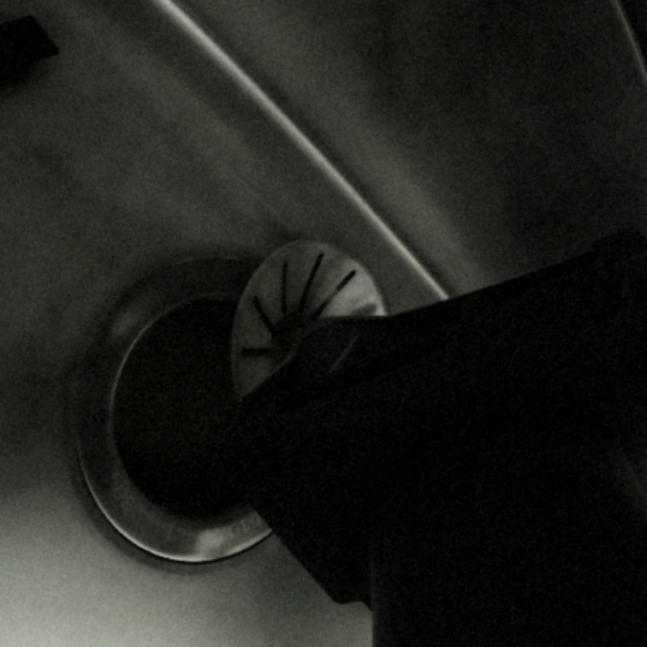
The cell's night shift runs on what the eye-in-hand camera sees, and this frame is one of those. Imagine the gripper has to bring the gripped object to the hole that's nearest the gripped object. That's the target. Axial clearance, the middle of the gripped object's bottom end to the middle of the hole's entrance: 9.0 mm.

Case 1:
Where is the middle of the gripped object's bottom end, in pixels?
(295, 349)
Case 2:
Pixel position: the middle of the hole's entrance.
(224, 414)
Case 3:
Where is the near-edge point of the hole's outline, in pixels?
(69, 400)
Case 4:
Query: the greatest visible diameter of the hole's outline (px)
319 px
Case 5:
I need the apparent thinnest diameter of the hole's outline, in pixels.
265 px
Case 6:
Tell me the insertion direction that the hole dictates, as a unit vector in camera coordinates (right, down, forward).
[-0.64, -0.08, 0.77]
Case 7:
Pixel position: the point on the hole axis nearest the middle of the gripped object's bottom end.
(239, 417)
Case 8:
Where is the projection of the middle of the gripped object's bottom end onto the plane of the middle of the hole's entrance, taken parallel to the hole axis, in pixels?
(280, 348)
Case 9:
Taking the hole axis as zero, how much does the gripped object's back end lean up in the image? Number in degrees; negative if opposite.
0
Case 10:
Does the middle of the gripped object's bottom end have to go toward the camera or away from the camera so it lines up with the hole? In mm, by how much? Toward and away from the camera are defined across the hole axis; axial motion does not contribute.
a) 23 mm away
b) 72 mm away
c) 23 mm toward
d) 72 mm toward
c
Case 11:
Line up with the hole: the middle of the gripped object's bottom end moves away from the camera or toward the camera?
toward
